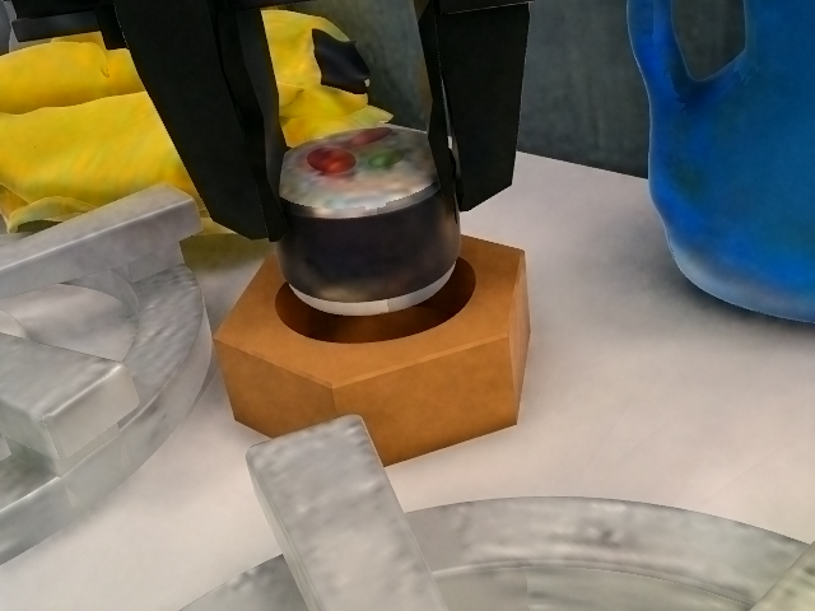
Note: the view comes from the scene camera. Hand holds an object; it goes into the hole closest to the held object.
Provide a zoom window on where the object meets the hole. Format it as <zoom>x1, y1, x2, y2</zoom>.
<zoom>230, 70, 620, 460</zoom>
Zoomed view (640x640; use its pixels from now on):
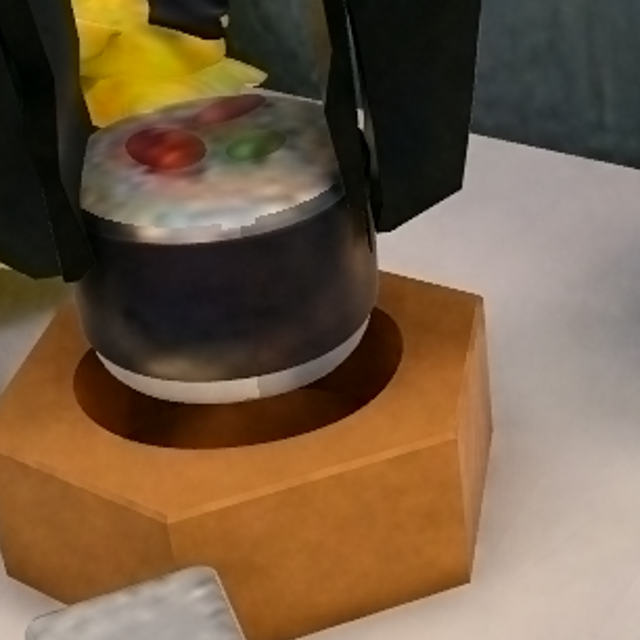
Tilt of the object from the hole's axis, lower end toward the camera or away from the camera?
Away
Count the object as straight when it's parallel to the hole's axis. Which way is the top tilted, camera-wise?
Toward the camera.
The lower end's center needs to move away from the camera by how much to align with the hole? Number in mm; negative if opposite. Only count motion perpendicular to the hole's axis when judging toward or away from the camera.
-3
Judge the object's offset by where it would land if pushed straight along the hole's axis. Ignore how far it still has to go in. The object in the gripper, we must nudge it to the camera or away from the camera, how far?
To the camera, 3 mm.
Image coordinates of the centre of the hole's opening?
[236, 361]
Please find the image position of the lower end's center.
[232, 335]
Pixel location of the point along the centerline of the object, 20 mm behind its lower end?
[207, 178]
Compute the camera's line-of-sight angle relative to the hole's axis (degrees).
61.7°
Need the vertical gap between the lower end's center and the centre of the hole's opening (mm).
2 mm
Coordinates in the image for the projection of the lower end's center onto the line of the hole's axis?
[234, 349]
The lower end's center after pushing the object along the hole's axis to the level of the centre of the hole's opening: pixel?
[234, 347]
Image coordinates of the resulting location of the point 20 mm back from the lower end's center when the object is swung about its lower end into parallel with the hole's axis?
[205, 173]
